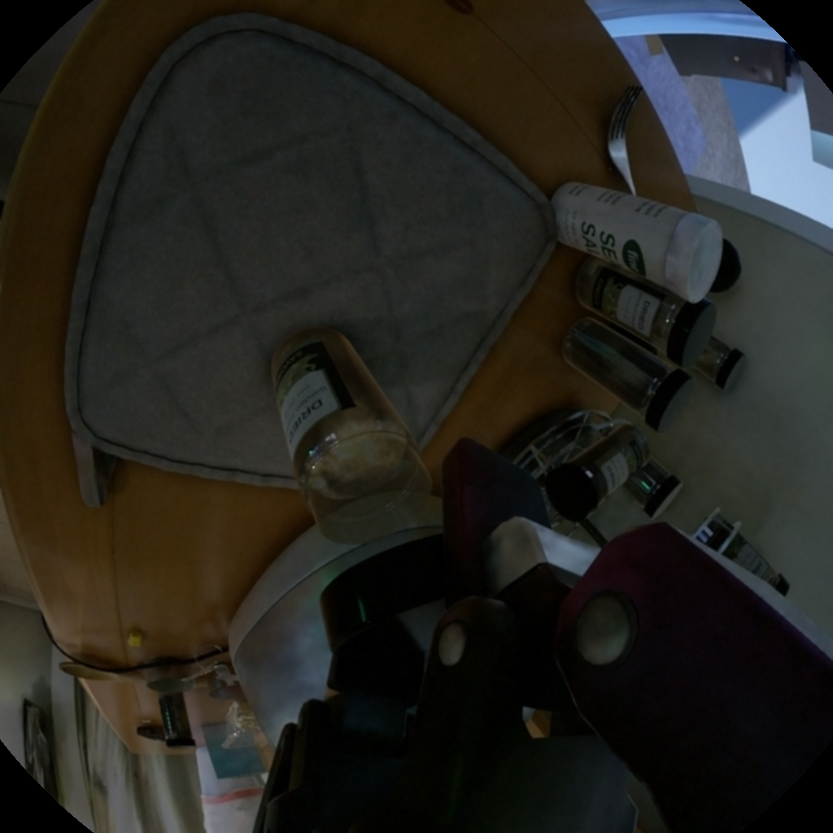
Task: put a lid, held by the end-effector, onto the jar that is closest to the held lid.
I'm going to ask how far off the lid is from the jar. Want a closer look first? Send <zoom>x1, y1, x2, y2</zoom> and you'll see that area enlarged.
<zoom>270, 360, 660, 750</zoom>
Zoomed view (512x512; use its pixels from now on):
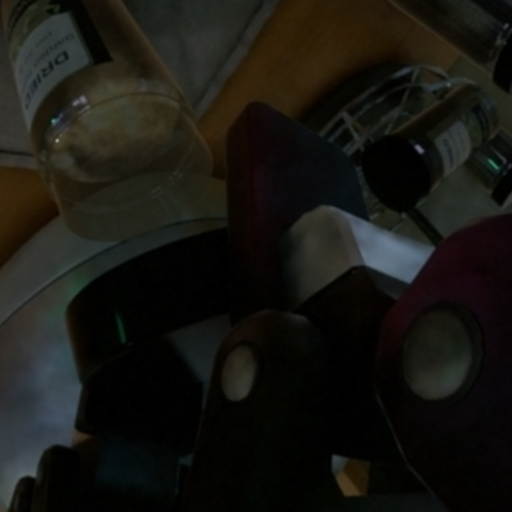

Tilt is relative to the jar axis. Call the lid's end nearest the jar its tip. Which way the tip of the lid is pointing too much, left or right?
It points too much to the right.

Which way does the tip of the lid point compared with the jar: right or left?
Right

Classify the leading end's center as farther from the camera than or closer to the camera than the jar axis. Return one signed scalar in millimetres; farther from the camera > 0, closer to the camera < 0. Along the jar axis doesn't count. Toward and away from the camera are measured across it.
-10.3

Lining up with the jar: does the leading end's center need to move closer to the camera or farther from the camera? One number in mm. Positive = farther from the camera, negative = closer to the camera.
10.3

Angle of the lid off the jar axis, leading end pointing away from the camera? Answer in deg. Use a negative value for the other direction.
-2.2

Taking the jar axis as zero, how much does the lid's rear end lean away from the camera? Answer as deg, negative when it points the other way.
2.2
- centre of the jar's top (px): [140, 192]
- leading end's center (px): [197, 293]
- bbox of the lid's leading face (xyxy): [64, 219, 319, 341]
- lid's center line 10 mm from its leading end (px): [217, 348]
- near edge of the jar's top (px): [114, 141]
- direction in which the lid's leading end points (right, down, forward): [-0.30, -0.65, 0.70]
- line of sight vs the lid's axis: 70.3 deg
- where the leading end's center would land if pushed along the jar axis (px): [129, 163]
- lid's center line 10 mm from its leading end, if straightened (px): [225, 344]
